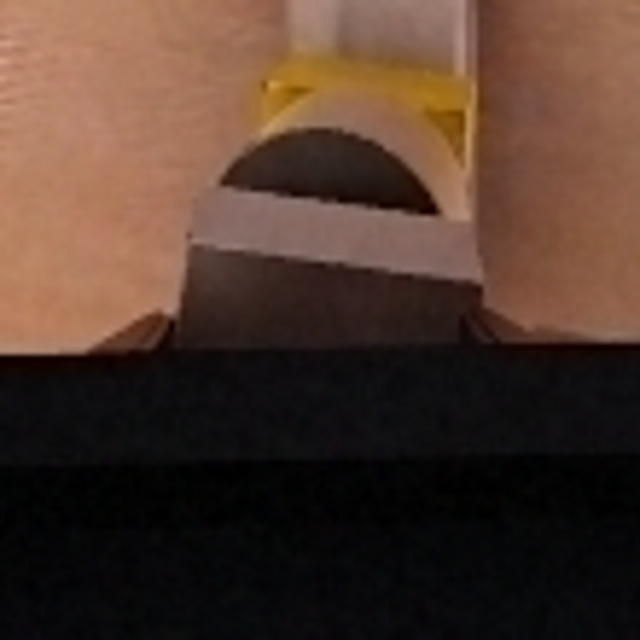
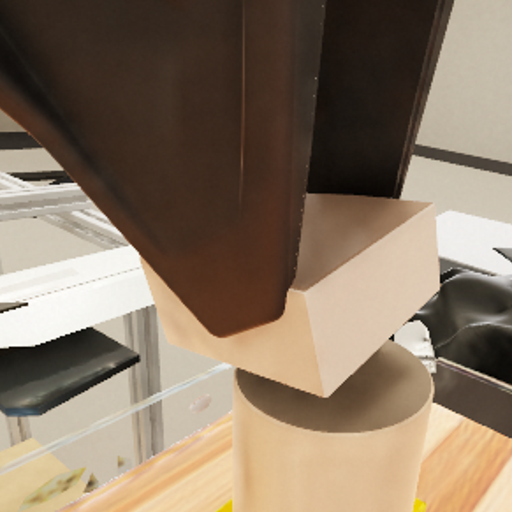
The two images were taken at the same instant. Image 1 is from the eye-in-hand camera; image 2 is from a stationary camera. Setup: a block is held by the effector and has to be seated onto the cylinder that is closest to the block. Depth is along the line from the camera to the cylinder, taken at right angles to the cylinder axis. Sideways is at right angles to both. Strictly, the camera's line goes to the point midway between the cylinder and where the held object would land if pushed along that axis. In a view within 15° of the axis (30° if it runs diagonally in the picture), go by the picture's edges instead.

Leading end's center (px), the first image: (314, 339)
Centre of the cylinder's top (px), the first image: (321, 268)
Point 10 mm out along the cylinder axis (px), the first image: (307, 294)
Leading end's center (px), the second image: (309, 316)
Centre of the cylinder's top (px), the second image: (336, 370)
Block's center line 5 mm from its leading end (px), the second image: (304, 286)
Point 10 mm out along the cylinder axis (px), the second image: (341, 312)
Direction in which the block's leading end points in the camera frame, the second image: [0.11, 0.88, 0.46]
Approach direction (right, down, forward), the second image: [-0.11, 0.91, 0.39]
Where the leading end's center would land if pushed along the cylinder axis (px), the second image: (306, 362)
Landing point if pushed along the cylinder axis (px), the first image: (325, 316)
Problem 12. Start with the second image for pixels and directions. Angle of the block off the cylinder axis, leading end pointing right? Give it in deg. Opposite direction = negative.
12.9
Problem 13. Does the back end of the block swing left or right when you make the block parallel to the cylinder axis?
Right
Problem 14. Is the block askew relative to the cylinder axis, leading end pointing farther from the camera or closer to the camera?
Farther
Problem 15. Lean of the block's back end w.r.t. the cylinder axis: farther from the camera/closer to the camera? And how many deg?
Closer, 4.0°
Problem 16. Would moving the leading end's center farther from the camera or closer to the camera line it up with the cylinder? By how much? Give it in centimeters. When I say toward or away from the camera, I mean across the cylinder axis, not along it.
Closer, 0.18 cm
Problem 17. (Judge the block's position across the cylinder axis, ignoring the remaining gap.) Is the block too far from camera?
Yes
